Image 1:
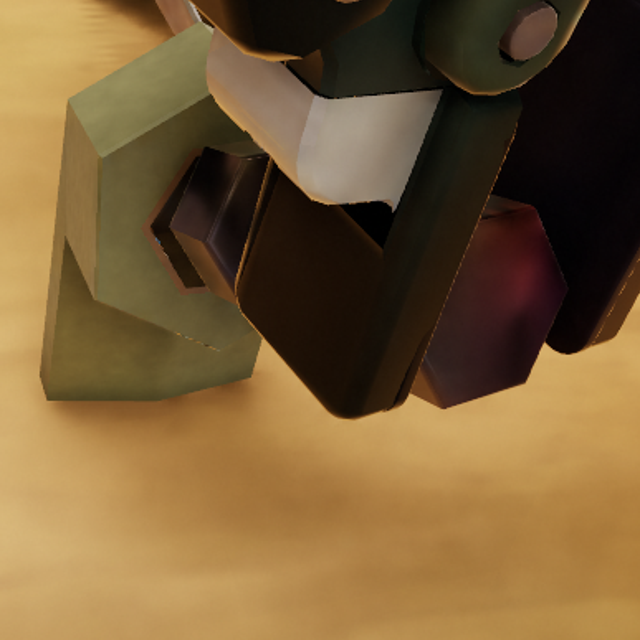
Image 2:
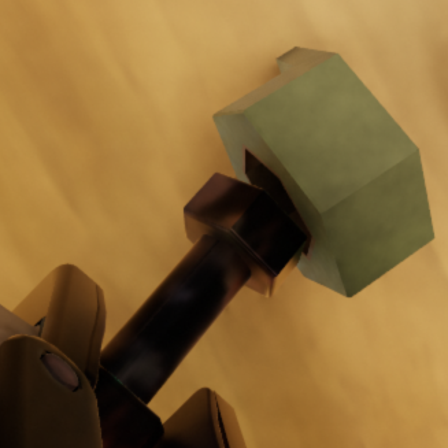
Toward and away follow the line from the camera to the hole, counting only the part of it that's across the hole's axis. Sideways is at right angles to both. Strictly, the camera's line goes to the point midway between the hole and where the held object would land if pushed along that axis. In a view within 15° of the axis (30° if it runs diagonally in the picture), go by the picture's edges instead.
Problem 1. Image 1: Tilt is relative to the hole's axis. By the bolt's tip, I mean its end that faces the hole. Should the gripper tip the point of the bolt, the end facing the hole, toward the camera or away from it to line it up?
Toward the camera
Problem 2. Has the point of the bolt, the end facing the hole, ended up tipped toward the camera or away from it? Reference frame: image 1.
Away from it
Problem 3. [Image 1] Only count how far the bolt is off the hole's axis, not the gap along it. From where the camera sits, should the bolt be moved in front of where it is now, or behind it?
behind
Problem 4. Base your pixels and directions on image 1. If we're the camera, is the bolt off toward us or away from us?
toward us
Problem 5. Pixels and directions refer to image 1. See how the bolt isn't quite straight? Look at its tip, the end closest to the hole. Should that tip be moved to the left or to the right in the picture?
Right
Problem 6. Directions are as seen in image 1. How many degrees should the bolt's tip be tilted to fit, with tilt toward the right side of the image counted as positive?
18°
